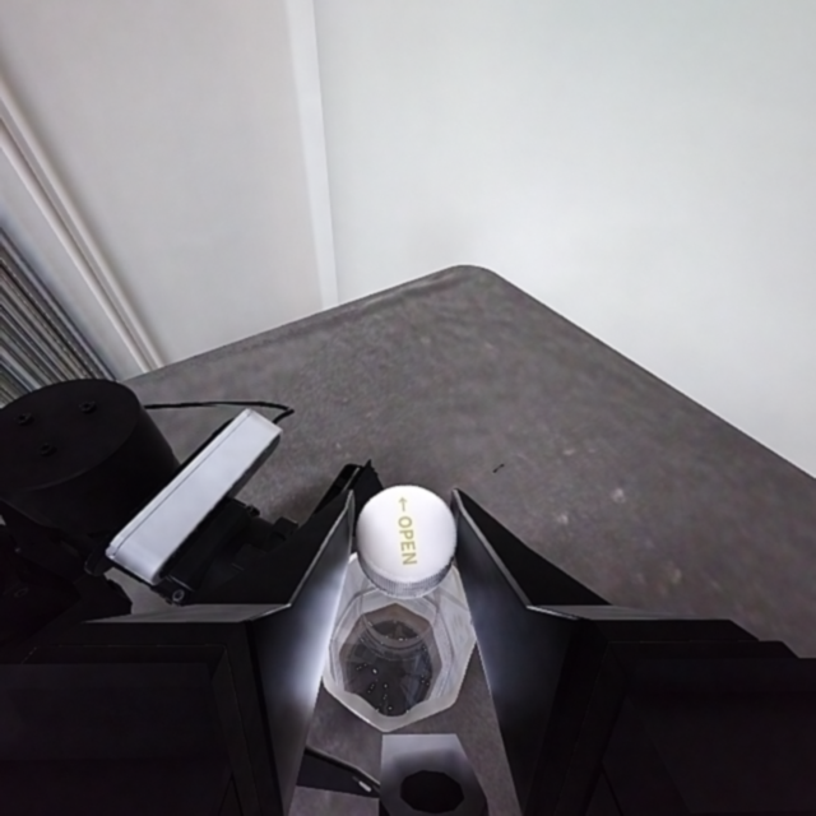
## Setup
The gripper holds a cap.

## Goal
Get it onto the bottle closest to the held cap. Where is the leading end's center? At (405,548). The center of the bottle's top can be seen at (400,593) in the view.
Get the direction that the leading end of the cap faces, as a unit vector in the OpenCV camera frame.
[-0.04, 0.66, 0.75]
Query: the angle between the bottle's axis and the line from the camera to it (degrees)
14
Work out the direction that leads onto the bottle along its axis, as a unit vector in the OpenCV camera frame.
[-0.05, 0.65, 0.76]
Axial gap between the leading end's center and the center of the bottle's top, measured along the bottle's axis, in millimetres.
Hard to tell when looking along the axis: about 0 to 11 mm. A side view would settle it.
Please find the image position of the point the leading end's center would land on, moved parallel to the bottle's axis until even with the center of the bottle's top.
(404,551)
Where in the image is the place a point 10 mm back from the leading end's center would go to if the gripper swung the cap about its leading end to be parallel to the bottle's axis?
(406,536)
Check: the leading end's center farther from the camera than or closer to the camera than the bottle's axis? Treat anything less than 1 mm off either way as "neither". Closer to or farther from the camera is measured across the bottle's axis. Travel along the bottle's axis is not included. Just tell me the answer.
Farther
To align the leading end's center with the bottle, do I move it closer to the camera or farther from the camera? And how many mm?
12.5 mm closer
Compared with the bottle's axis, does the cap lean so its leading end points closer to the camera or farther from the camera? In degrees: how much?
1° closer
